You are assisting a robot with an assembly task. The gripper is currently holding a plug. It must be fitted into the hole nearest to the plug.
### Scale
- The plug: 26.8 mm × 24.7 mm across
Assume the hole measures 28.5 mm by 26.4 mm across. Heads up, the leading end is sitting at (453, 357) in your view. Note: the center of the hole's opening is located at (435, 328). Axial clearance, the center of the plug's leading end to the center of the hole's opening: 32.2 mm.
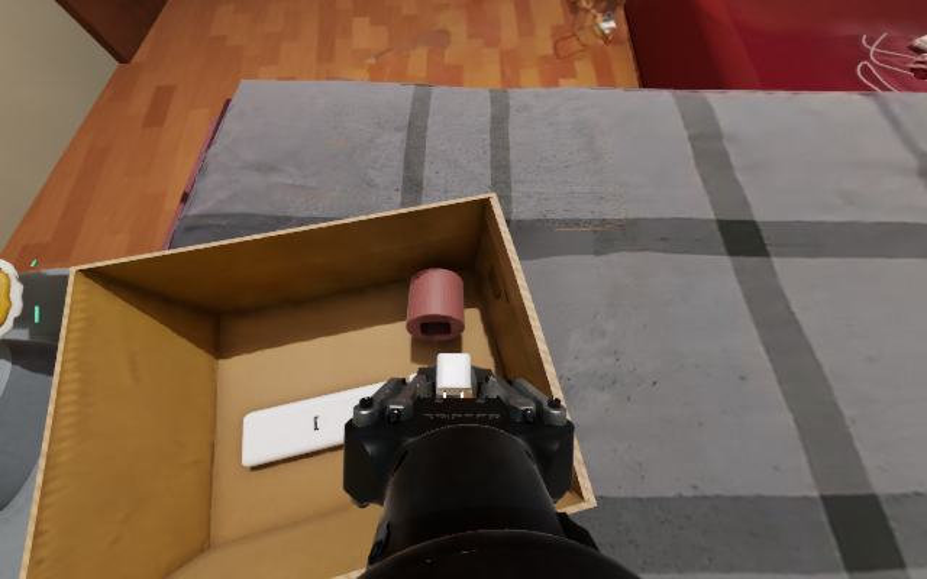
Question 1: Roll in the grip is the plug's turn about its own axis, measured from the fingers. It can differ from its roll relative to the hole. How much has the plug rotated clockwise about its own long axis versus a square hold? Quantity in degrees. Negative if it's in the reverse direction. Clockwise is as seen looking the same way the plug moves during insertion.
1
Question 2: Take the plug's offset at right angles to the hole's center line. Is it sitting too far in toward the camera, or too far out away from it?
Too far in toward the camera
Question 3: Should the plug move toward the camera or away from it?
away
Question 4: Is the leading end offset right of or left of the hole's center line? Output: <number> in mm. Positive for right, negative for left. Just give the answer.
16
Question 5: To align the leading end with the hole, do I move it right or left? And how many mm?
16 mm left
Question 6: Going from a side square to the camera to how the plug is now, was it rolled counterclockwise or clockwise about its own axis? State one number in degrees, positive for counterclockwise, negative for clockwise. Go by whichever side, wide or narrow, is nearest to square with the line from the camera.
-3
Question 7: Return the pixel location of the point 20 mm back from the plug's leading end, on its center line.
(453, 381)
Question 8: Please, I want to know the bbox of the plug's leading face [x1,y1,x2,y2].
[437, 352, 469, 362]
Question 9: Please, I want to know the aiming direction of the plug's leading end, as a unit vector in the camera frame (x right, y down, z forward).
[-0.01, -0.84, 0.55]
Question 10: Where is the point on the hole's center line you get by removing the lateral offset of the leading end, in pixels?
(434, 362)
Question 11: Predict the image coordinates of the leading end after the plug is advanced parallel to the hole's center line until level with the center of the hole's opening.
(452, 322)
